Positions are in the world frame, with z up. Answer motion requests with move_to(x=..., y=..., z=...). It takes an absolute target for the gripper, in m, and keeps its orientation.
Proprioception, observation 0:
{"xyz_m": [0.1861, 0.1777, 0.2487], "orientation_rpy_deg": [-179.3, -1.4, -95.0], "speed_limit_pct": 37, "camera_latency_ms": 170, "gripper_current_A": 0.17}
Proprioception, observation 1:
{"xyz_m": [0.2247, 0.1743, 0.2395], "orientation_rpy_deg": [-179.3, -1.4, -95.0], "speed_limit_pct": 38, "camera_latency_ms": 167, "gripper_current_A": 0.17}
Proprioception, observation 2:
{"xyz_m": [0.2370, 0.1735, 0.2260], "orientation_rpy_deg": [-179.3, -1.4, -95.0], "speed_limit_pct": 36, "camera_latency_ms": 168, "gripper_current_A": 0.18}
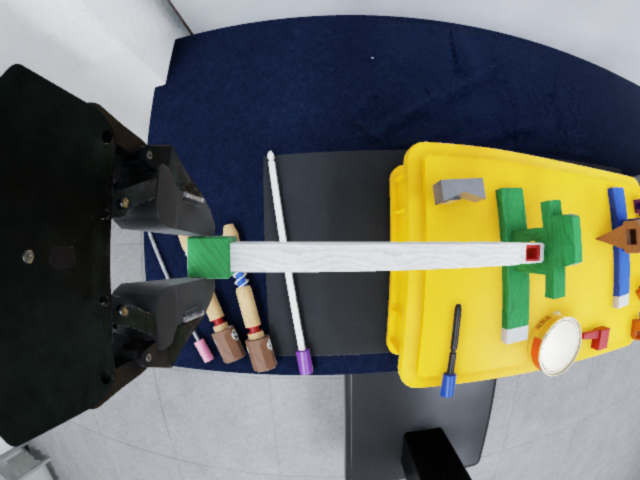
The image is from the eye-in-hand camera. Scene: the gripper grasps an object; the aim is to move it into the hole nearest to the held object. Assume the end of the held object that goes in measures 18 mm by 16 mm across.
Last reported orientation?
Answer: [-179.3, -1.4, -95.0]
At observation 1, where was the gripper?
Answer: [0.2247, 0.1743, 0.2395]
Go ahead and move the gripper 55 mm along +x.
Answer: move_to(x=0.2920, y=0.1735, z=0.2260)
